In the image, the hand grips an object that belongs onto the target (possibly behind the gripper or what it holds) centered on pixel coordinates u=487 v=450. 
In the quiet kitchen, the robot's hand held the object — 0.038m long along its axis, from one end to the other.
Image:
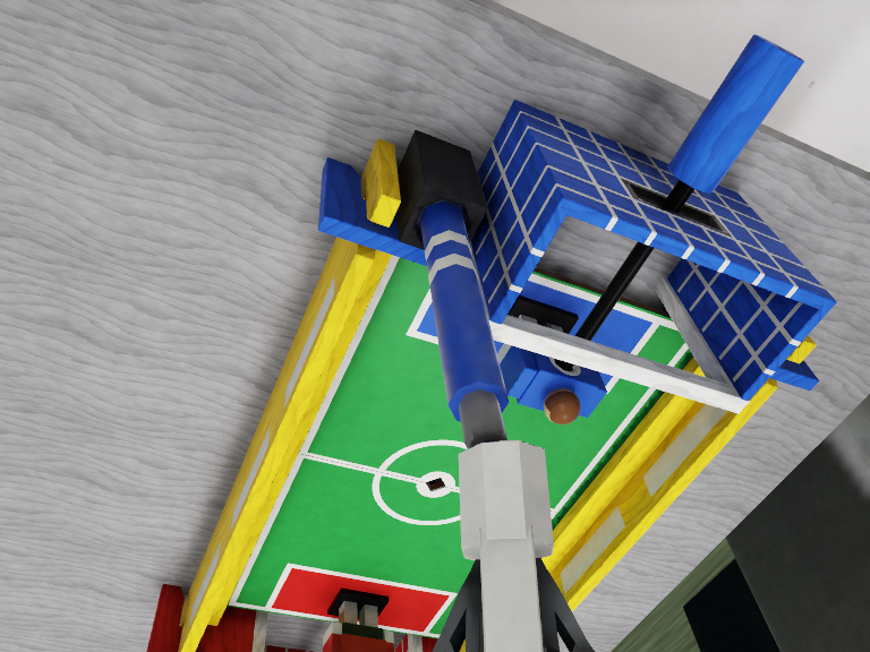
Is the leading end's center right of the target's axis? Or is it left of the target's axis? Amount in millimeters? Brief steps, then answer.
Leading end at x=501, y=456, target at x=487, y=450
Gap along the axis ≈ 3.6 mm
Pushed straight on, it lands at x=498, y=442
Its miss has a component of 12.1 px right
Scale that way ≈ 5.15 px/mm
Offset = 12.1 / 5.15 = 2.3 mm
Answer: right, 2.3 mm

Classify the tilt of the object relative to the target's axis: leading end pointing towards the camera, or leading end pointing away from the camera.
towards

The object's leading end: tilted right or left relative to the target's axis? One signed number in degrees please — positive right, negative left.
8

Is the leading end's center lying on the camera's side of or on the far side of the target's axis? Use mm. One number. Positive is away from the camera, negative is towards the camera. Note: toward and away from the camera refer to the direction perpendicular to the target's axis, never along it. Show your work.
Leading end at x=501, y=456, target at x=487, y=450
Gap along the axis ≈ 3.6 mm
Pushed straight on, it lands at x=498, y=442
Its miss has a component of 5.3 px towards the camera
Scale that way ≈ 3.54 px/mm
Offset = 5.3 / 3.54 = 1.5 mm
Answer: -1.5

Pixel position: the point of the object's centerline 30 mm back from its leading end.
x=512, y=624

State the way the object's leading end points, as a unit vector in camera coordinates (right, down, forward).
[-0.01, -0.85, 0.52]

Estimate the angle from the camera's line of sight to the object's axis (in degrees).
69°
